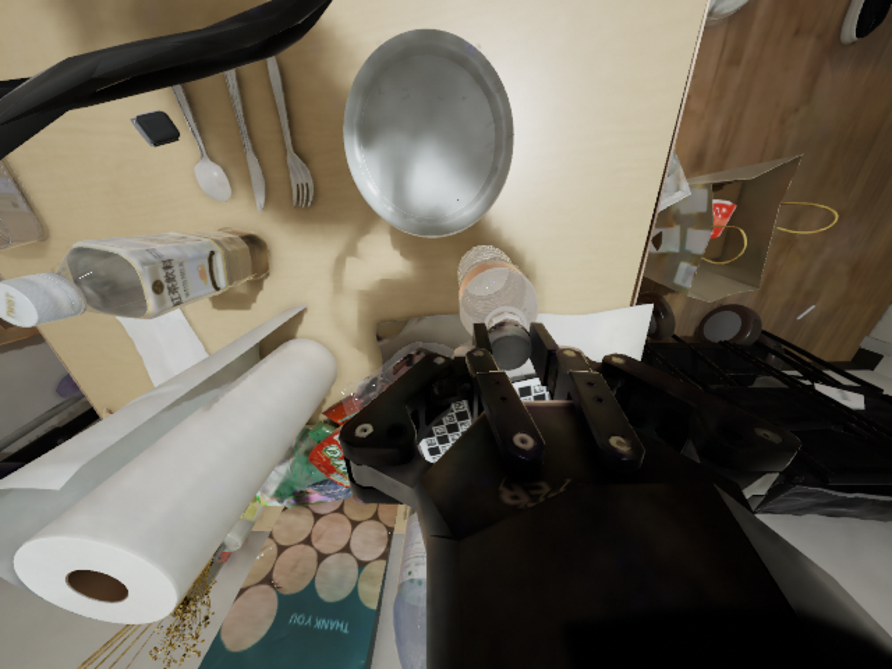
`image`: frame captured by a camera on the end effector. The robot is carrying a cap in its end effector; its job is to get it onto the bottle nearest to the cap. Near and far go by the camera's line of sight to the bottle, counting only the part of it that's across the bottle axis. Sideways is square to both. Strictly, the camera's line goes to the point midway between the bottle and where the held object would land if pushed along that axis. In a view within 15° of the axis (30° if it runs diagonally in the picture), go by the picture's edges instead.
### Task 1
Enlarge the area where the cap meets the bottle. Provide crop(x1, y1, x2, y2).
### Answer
crop(430, 250, 570, 390)
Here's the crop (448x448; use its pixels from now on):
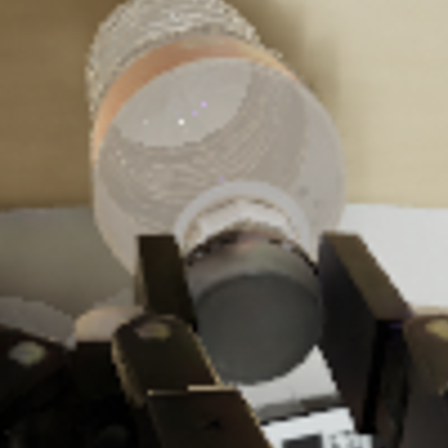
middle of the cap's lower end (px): [242, 297]
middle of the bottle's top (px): [246, 265]
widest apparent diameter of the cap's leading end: 156 px
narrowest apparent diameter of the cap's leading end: 131 px
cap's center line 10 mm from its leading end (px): [251, 325]
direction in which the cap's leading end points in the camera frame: [0.03, -0.49, 0.87]
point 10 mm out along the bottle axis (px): [254, 285]
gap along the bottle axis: 18.8 mm
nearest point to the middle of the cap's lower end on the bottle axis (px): [262, 305]
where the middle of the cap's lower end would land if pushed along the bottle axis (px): [228, 258]
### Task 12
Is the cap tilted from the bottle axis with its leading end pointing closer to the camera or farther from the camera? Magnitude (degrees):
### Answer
4° closer
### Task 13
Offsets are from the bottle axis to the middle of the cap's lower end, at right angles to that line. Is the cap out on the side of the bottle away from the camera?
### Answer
No
